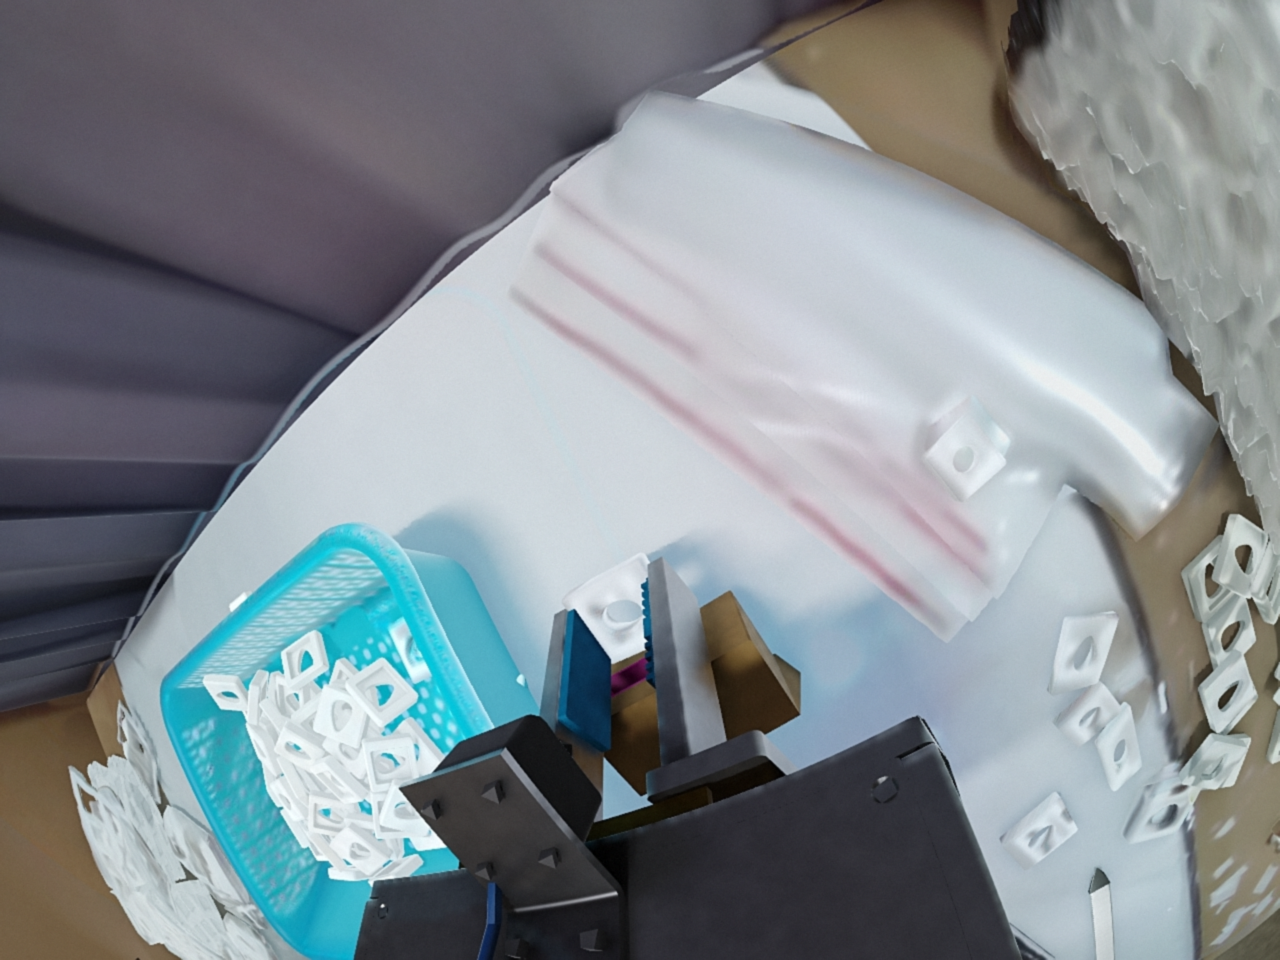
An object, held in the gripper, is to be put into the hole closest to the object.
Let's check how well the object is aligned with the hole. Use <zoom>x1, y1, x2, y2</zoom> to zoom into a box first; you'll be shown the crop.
<zoom>580, 520, 810, 750</zoom>
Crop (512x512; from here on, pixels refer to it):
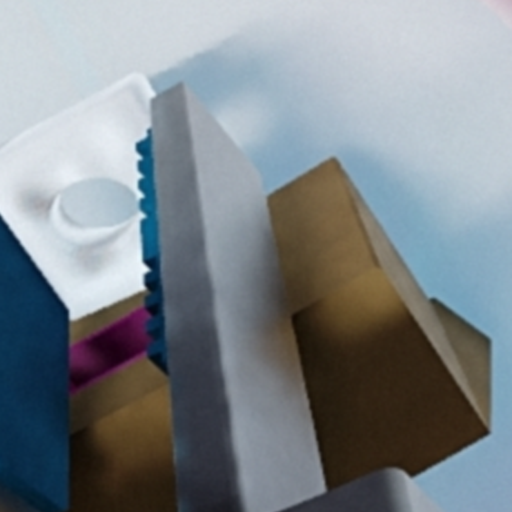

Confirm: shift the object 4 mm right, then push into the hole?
Not yet. That move goes the wrong way. Tilt the object's back end 4° to the near side, pivoting on its leading end. Roll it 14° counterclockwise, as seen from its back end. Move the object 4 mm left. Then push it straight in.

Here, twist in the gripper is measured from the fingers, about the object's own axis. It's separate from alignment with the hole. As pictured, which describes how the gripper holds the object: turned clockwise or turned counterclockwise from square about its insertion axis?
It's held turned clockwise from square.

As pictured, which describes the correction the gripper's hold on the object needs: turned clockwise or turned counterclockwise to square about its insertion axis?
It needs to be turned counterclockwise.
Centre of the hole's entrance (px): (151, 325)
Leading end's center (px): (151, 279)
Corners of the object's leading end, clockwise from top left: (80, 301), (236, 230), (229, 253), (68, 324)
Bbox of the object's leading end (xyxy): [68, 230, 236, 324]
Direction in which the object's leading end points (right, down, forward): [0.54, 0.84, 0.10]
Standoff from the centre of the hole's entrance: 6 mm
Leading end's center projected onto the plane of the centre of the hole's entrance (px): (173, 308)
